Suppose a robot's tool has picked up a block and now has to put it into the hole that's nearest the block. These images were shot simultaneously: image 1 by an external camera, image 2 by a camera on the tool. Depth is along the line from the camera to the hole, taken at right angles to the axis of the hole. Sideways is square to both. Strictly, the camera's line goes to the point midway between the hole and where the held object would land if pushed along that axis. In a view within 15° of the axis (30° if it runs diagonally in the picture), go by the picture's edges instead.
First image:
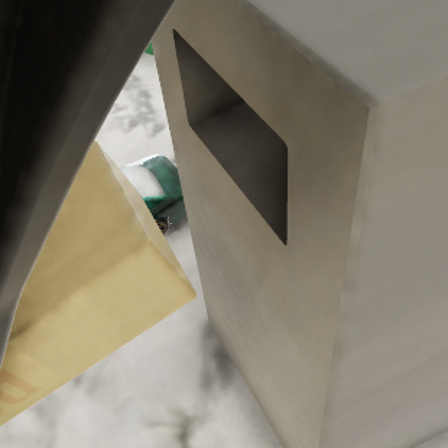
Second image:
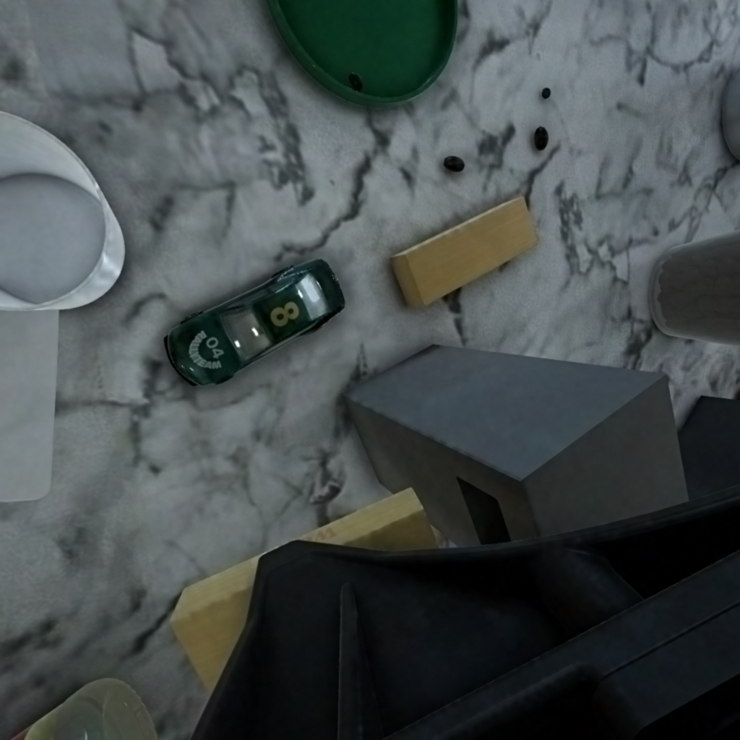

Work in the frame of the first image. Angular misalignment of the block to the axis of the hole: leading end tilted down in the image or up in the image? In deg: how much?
Up, 11°

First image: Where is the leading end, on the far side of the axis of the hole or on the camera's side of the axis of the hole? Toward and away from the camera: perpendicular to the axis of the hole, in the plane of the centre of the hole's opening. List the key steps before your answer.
The first image: leading end at (143, 212), hole at (226, 132)
The second image: leading end at (431, 532), hole at (489, 526)
Let g be the gap along the axis, d the offset away from the first image's camera, and s the offset downward in the first image
s ≈ 5.4 mm
In the first image it looks 15.2 mm out along the axis: 0.95 g + 0.31 d - 0.01 s = 15.2
In the second image it looks -8.1 mm across the axis (down is positive): -1.0 d + 0.06 s = -8.1
Solving: g = 13.3 mm, d = 8.4 mm
Final answer: Far side

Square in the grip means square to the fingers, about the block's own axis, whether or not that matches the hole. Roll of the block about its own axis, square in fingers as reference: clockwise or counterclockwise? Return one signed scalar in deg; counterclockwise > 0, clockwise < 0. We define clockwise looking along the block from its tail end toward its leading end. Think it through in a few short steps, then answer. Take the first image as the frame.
Across its leading end, its midline runs from (118, 182) to (166, 239)
Square in the fingers, that would run from (120, 187) to (163, 234)
So it's rolled about 8° counterclockwise
Final answer: 8

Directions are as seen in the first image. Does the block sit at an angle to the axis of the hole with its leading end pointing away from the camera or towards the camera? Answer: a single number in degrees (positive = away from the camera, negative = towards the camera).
-12

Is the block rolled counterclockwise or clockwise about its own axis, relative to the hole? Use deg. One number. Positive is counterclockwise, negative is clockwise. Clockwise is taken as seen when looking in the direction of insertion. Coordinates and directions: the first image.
6
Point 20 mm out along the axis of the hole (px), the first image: (87, 194)
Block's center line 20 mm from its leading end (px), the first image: (35, 288)
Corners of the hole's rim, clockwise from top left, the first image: (171, 26), (287, 145), (286, 247), (188, 124)
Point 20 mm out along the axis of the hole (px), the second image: (434, 567)
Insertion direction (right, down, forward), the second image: [0.83, -0.44, 0.33]
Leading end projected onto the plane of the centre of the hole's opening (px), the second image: (465, 507)
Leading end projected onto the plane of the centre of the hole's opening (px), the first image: (226, 175)

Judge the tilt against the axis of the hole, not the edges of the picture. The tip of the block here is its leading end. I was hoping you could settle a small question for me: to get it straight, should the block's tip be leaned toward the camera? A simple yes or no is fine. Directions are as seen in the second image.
No
